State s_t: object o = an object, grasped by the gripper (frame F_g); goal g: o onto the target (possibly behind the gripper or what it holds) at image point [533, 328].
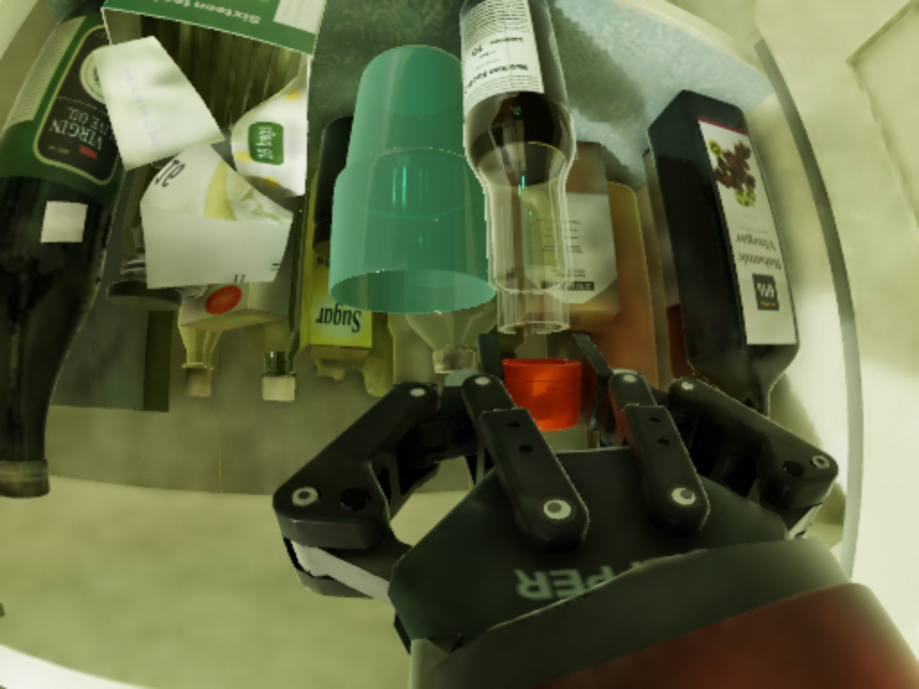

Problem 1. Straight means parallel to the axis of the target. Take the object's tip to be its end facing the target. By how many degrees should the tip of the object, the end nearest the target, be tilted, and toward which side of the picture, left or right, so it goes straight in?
2.9° to the left
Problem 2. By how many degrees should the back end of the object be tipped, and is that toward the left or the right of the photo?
2.9°, toward the right.
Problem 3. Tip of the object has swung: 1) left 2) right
2
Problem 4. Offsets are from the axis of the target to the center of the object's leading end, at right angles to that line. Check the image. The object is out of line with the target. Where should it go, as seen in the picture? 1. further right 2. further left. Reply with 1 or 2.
2
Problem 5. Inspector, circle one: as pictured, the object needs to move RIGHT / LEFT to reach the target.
Left
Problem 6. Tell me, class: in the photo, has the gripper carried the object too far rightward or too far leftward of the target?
It has carried it too far rightward.
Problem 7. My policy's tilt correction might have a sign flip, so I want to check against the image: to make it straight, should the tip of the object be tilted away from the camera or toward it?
The tip should be tilted away from the camera.
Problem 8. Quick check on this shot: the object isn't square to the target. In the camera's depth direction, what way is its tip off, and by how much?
Toward the camera, 9.8°
